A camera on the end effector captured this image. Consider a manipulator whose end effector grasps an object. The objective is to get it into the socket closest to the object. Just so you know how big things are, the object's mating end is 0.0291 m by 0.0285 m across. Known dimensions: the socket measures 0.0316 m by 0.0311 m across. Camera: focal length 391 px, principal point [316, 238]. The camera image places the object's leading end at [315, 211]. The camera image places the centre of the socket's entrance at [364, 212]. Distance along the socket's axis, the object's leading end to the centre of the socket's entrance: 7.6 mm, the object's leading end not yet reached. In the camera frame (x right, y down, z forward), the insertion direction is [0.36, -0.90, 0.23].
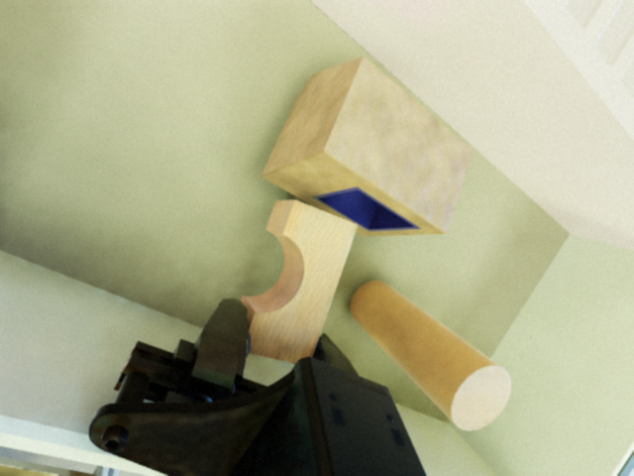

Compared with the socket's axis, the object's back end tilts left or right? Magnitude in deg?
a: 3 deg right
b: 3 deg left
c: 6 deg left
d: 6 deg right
a
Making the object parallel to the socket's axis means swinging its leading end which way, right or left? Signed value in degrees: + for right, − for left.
+3
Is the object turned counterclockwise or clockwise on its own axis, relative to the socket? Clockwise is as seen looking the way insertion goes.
counterclockwise
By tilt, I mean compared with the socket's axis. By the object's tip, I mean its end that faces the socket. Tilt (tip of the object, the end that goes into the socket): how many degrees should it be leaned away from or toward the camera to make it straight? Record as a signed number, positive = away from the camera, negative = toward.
11°
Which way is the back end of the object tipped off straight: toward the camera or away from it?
The back end is tipped away from the camera.
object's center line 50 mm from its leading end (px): [276, 322]
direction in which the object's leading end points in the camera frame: [0.33, -0.94, 0.04]
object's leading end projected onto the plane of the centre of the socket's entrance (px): [321, 196]
